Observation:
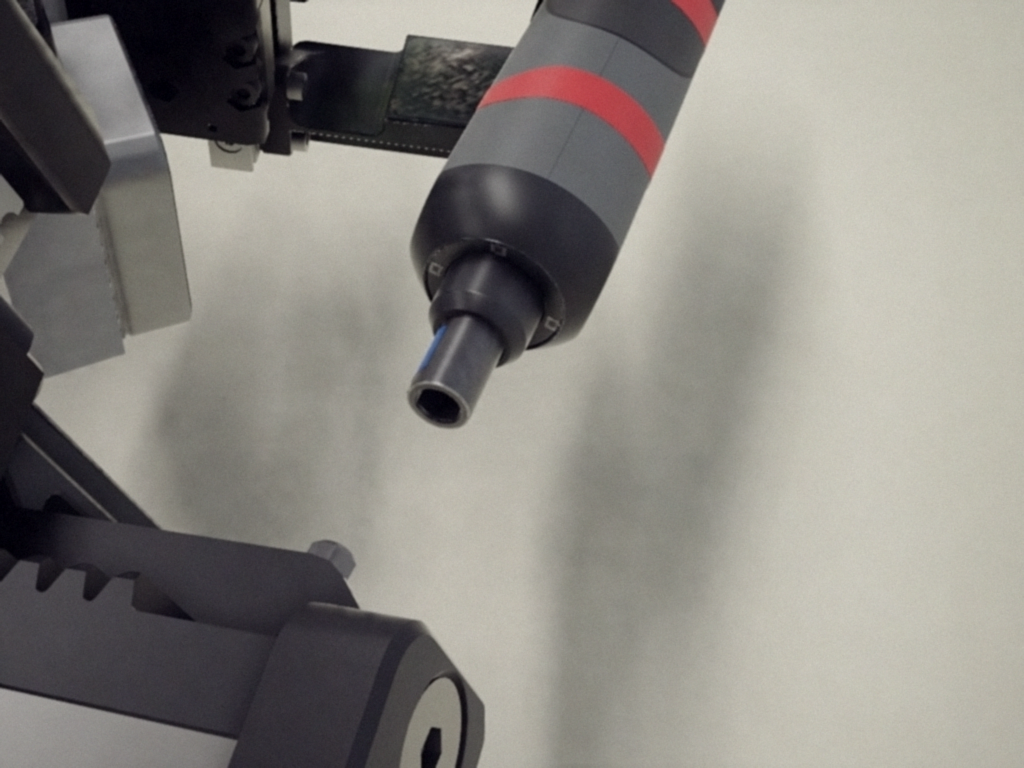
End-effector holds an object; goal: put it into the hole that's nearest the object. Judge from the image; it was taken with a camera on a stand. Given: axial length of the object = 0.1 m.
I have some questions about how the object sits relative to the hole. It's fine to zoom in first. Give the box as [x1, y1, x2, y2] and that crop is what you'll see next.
[150, 170, 560, 580]
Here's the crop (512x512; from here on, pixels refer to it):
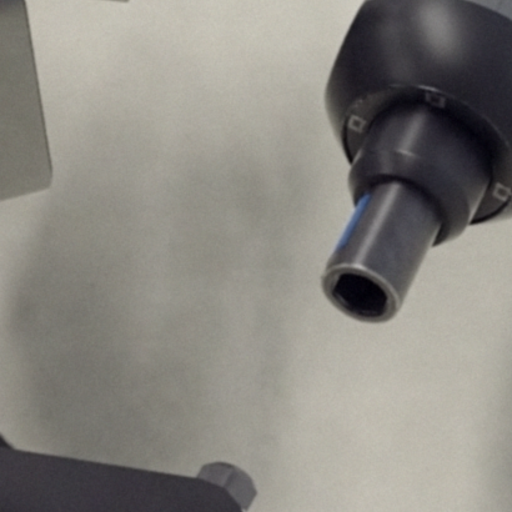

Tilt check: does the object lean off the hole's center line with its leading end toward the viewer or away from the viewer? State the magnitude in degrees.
2.6° away

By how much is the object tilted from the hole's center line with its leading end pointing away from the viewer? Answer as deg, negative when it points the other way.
2.6

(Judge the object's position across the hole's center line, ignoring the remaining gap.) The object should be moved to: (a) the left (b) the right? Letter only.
b

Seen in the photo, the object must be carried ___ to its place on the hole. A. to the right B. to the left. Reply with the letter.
A

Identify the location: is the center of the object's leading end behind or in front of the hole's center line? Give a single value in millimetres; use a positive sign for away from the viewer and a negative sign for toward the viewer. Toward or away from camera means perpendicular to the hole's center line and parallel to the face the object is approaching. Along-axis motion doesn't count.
-5

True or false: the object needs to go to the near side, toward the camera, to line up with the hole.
False

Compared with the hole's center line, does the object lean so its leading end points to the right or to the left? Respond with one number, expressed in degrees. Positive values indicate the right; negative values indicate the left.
1.8
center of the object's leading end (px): [231, 478]
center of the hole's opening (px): [359, 295]
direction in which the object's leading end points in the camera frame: [0.34, -0.67, 0.67]
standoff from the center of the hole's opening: 32 mm
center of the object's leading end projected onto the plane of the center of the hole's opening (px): [346, 258]
